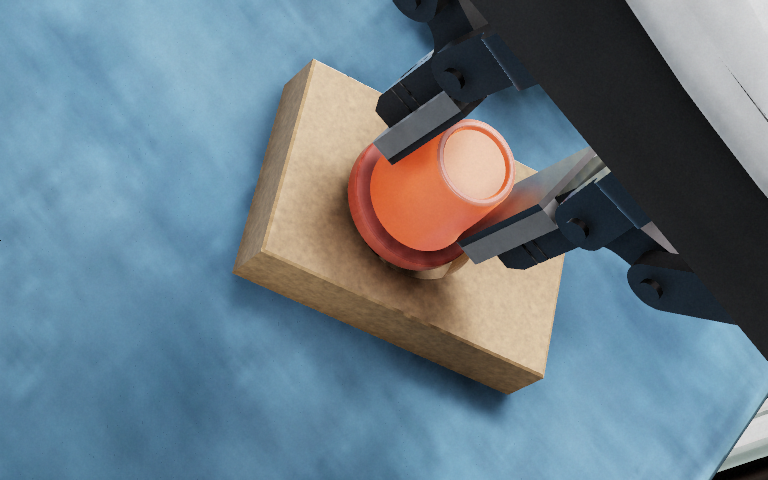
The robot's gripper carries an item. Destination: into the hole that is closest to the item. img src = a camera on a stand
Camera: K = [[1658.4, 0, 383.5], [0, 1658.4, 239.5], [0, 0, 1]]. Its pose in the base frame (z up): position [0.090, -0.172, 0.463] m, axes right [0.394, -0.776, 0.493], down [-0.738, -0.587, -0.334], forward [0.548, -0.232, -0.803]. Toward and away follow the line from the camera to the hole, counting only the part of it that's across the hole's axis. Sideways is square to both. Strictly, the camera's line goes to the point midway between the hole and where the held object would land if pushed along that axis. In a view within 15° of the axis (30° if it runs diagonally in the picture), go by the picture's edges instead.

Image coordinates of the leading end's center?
(410, 202)
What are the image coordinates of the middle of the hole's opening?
(415, 207)
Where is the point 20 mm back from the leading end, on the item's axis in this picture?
(452, 177)
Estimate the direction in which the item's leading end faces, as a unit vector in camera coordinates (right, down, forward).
[-0.46, 0.26, 0.85]
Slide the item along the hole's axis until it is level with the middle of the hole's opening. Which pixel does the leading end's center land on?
(402, 207)
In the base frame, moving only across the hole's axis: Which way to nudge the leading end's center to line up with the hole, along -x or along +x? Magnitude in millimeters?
2 mm +x
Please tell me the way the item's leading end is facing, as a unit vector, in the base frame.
[0.09, 0.00, -1.00]
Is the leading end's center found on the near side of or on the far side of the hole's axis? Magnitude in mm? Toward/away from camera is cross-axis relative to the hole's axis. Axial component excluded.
3 mm to the near side
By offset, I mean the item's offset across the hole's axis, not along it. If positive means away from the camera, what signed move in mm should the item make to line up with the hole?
+3 mm
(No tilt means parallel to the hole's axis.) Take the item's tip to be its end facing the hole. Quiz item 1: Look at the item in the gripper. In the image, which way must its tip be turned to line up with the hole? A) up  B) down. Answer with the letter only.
B
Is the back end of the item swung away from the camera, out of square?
No
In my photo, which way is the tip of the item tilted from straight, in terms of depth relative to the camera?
Away from the camera
